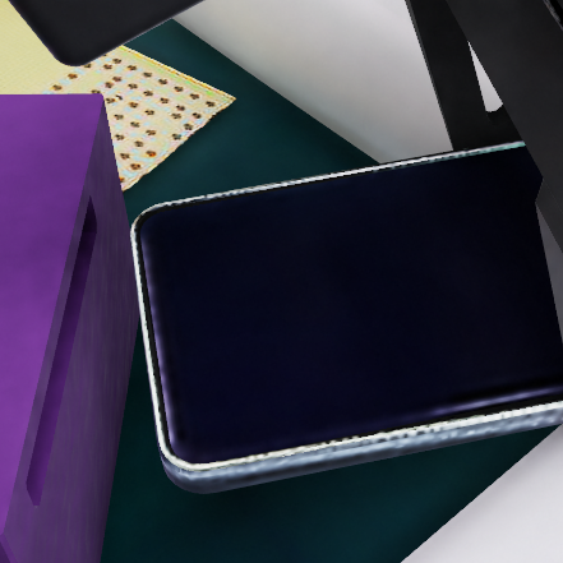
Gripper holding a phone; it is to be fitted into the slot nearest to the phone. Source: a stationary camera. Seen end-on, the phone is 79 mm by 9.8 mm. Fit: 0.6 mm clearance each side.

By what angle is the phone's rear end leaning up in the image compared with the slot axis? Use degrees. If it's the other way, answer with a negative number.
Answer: 11
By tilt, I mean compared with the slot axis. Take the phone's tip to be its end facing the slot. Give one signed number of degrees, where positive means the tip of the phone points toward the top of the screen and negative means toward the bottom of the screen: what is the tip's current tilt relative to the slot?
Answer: -11
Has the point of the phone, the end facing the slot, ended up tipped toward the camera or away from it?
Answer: Toward the camera
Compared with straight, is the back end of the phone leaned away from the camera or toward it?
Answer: Away from the camera
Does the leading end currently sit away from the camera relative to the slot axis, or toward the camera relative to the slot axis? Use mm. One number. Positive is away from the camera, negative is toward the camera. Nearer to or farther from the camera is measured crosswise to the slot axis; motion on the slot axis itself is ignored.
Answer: 5.9
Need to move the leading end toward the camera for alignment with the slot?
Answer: yes
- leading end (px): (144, 342)
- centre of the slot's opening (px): (66, 338)
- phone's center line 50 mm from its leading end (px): (364, 300)
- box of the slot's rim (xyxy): [25, 193, 97, 514]
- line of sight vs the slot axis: 76 degrees
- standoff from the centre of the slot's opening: 16.1 mm
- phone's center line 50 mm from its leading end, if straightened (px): (370, 343)
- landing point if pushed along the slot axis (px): (73, 341)
